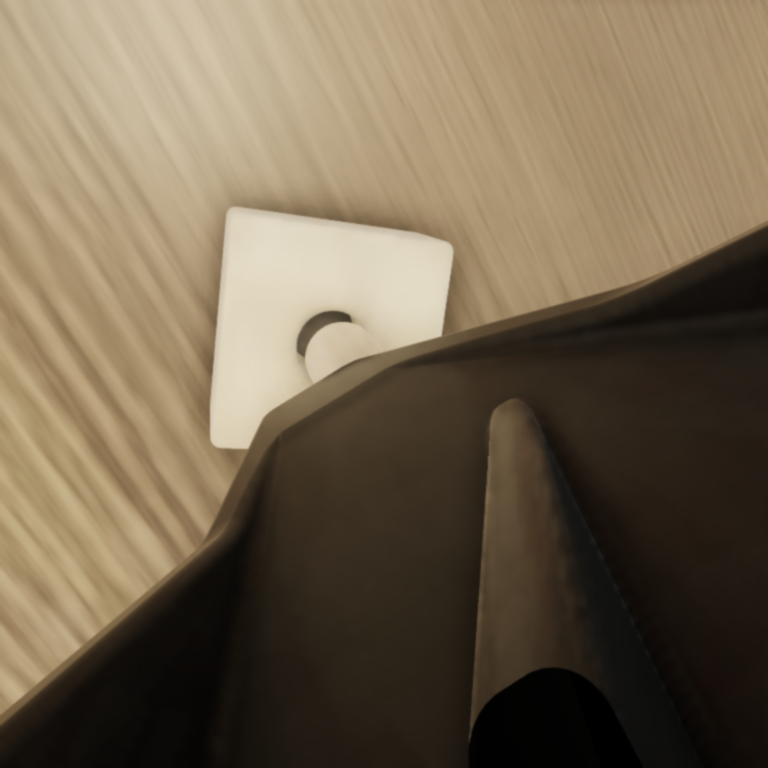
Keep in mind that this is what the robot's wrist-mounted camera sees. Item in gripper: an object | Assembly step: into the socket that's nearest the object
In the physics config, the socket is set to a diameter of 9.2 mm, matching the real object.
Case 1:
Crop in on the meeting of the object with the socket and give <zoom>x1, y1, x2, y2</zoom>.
<zoom>270, 310, 410, 450</zoom>
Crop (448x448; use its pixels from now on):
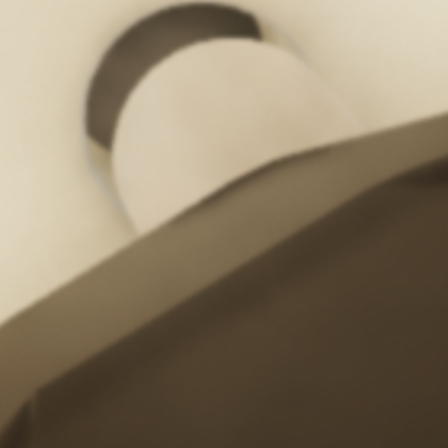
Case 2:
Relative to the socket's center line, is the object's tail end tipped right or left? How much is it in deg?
3 deg right
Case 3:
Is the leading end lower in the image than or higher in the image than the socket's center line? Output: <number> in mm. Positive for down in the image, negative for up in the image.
0.1
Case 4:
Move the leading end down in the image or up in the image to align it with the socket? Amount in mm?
0.1 mm up
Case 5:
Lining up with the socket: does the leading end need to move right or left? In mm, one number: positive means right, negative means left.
-0.2
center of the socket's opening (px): [203, 121]
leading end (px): [225, 147]
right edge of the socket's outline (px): [319, 116]
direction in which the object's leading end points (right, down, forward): [-0.24, -0.32, 0.92]
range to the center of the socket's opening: 10.9 cm
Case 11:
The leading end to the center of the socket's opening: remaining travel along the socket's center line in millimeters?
Can't tell exactly when looking along the axis: roughly 3 to 15 mm. A side view would settle it.
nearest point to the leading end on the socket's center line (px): [219, 144]
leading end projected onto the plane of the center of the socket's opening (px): [209, 124]
